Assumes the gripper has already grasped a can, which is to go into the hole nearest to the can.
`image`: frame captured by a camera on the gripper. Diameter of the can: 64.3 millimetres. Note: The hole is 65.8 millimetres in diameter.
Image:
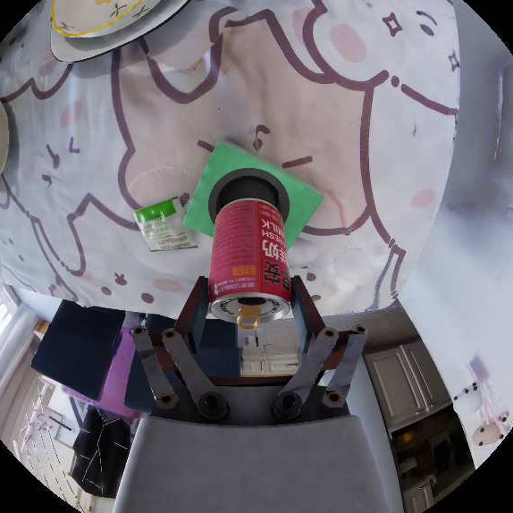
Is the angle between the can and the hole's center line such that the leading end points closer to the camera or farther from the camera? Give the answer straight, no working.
closer

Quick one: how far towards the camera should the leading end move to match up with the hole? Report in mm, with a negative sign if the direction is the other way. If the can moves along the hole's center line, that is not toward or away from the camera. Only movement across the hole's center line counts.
10

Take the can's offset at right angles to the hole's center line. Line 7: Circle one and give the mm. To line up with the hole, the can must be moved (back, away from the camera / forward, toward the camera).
Forward, toward the camera, 10 mm

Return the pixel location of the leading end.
(249, 222)

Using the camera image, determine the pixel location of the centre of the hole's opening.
(248, 208)

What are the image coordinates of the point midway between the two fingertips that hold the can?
(249, 283)

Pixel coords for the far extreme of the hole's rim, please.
(249, 236)

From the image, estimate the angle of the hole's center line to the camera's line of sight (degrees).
23 deg

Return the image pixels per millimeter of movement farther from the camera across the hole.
0.9

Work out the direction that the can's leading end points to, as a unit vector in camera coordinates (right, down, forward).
[-0.01, -0.78, 0.62]

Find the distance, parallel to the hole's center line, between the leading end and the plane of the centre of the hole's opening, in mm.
Can't tell exactly at this size: roughly 8 to 31 mm. A closer look would help.

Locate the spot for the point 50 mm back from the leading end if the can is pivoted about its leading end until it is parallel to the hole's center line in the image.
(249, 252)

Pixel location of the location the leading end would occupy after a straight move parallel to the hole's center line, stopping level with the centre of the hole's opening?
(249, 217)
